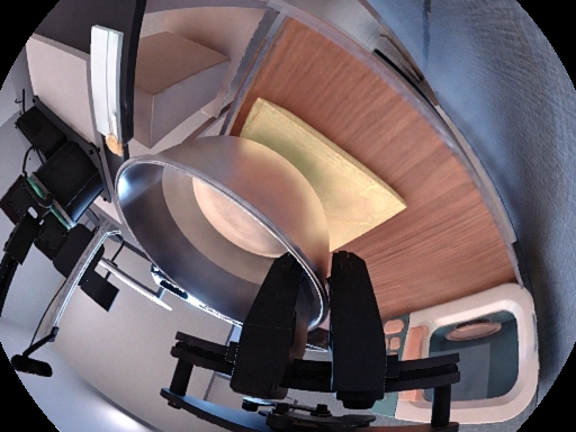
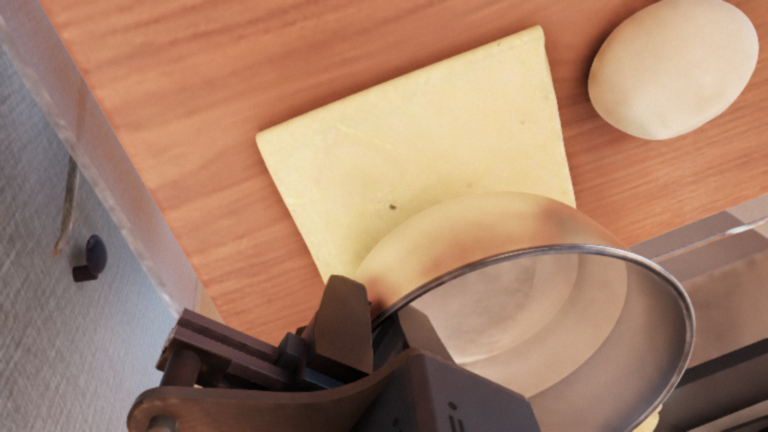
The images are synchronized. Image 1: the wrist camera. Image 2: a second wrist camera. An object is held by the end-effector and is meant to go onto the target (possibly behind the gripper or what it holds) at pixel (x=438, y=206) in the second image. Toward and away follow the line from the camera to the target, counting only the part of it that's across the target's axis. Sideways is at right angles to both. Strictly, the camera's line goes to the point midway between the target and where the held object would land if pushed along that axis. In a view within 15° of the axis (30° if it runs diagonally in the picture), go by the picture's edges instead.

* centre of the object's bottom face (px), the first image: (248, 208)
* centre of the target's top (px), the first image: (294, 206)
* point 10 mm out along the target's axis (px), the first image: (290, 217)
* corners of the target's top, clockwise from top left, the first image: (260, 99), (409, 207), (311, 263), (212, 207)
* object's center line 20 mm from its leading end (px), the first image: (231, 231)
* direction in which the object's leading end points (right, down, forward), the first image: [0.35, -0.64, 0.69]
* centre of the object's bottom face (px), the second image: (470, 287)
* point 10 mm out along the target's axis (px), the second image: (445, 218)
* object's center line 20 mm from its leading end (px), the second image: (486, 326)
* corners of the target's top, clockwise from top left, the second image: (250, 140), (546, 26), (586, 257), (350, 350)
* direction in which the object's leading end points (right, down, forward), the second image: [-0.17, -0.59, 0.79]
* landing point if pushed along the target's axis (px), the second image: (454, 259)
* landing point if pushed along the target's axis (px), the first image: (260, 186)
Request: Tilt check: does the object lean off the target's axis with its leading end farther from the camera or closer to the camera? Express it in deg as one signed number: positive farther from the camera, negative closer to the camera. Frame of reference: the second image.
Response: -6
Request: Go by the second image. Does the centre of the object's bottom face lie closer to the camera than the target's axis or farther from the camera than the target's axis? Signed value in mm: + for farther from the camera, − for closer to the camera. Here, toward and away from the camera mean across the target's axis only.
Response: 26.0
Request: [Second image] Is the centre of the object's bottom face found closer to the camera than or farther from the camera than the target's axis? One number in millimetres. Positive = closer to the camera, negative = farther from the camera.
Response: -26.0
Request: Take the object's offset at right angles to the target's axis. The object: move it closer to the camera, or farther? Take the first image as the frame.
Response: Farther
